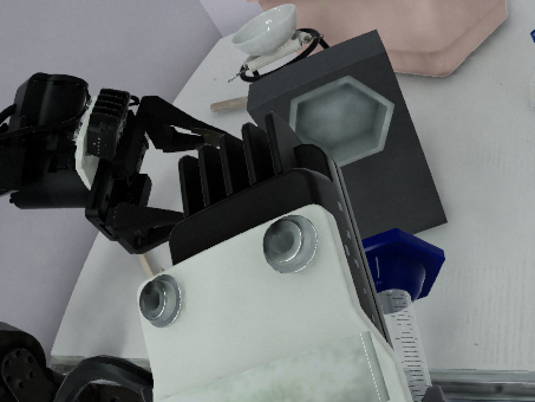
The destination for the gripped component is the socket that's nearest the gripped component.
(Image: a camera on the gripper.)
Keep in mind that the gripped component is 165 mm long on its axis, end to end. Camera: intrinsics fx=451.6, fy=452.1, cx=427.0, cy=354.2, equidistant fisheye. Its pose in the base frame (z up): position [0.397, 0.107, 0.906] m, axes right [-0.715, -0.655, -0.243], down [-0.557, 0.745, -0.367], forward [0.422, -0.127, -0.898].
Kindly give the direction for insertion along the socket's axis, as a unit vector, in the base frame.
[0.83, -0.55, 0.00]
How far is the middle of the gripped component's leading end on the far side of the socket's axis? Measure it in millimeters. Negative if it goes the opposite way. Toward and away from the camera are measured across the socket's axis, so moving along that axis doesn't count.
2.8
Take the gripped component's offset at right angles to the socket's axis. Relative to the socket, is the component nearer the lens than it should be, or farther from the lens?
Farther
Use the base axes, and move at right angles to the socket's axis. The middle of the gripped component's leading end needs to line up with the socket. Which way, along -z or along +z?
+z
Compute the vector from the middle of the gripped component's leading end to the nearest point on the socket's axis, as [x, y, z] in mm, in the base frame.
[3.1, 4.6, 4.1]
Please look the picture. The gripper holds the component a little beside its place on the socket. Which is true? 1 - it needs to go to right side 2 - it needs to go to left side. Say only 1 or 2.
2
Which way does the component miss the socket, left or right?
right
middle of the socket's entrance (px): (339, 125)
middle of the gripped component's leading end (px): (382, 270)
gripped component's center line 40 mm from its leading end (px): (399, 346)
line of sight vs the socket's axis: 34°
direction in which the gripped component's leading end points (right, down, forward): [-0.22, -0.89, 0.40]
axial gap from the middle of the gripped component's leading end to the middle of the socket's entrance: 118.3 mm
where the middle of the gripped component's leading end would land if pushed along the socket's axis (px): (350, 127)
